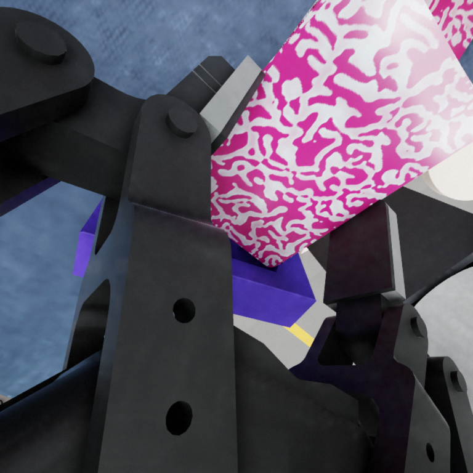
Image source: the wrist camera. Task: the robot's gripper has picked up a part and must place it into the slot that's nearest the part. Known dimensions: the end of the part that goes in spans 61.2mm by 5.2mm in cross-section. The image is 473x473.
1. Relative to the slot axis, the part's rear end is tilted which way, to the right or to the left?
right

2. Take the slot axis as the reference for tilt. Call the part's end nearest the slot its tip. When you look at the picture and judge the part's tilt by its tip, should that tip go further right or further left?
The tip should go further right.

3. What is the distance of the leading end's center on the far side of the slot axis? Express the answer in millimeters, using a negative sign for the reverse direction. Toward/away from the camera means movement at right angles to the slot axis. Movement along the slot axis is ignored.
0.1

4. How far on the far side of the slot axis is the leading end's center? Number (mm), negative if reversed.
0.1

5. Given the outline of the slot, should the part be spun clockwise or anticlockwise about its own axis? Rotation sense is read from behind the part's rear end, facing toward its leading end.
anticlockwise

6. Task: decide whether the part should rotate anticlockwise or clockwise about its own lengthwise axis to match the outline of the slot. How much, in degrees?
8° anticlockwise

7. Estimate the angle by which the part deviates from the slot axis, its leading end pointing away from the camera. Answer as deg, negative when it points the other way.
3
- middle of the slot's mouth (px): (216, 246)
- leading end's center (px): (224, 231)
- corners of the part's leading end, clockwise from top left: (172, 188), (271, 262), (270, 269), (168, 195)
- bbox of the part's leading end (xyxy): [168, 188, 271, 269]
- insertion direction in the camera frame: [-0.44, 0.73, 0.53]
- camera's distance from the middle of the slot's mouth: 11.9 cm
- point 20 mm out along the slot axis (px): (235, 211)
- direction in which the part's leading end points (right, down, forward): [-0.64, 0.54, 0.54]
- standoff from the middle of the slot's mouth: 8.7 mm
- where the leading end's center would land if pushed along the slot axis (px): (216, 246)
